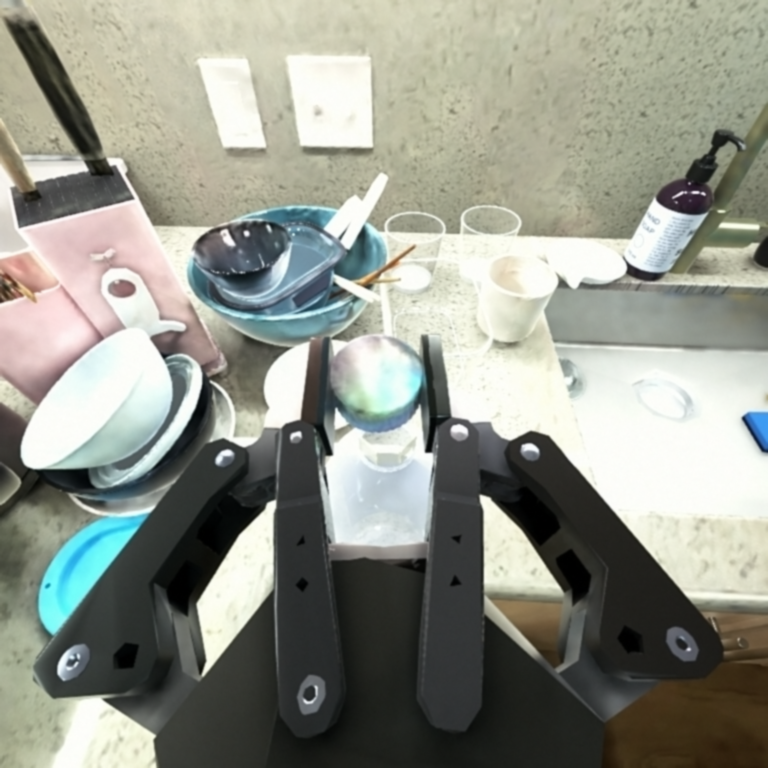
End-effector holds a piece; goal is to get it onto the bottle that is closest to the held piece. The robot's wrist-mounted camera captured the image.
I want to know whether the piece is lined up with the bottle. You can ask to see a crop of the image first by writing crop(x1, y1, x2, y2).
crop(280, 300, 490, 510)
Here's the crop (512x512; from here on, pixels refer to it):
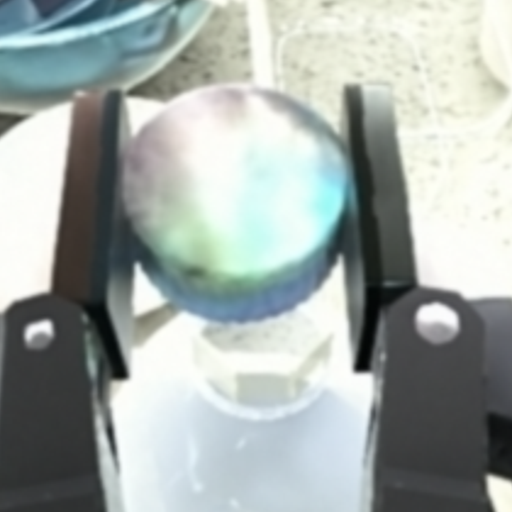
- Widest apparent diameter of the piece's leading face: 216 px
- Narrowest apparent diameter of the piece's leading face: 189 px
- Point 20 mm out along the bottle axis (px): (262, 246)
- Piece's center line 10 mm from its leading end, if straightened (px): (236, 183)
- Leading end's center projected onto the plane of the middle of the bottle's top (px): (239, 337)
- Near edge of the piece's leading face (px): (237, 326)
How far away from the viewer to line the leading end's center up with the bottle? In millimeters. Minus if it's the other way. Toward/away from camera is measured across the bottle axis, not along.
6.2
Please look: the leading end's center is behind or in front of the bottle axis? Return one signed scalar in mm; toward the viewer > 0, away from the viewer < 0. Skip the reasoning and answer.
6.2
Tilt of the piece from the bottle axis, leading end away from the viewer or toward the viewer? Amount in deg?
9 deg away
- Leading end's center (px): (237, 224)
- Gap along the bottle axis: 34.2 mm
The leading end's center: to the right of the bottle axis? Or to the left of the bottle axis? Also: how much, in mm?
4.0 mm left
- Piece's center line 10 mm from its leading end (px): (237, 192)
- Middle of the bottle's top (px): (261, 308)
